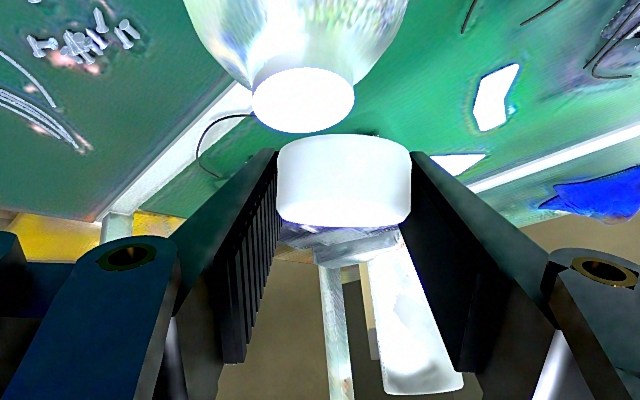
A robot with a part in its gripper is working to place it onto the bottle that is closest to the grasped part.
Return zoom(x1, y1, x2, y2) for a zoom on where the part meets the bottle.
zoom(140, 0, 450, 310)
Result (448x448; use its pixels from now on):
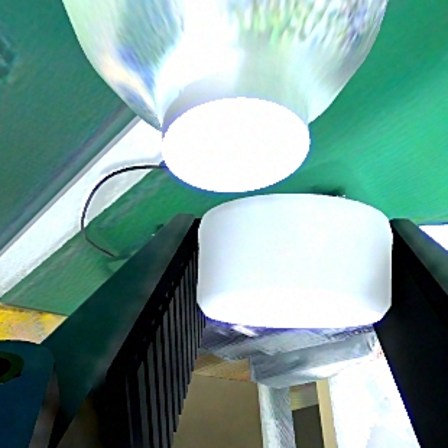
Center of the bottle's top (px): [236, 150]
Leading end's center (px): [294, 228]
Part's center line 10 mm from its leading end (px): [293, 279]
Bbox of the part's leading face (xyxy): [199, 192, 390, 253]
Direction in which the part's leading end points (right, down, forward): [0.03, -0.98, 0.19]
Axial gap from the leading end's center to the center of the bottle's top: 1.9 cm
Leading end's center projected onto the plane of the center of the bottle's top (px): [283, 144]
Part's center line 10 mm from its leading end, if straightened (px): [300, 276]
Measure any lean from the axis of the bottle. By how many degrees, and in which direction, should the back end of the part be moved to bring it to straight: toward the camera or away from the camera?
11°, toward the camera
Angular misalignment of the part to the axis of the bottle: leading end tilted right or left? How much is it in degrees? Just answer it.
8° right
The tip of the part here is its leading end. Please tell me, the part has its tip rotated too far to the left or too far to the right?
Too far to the right.
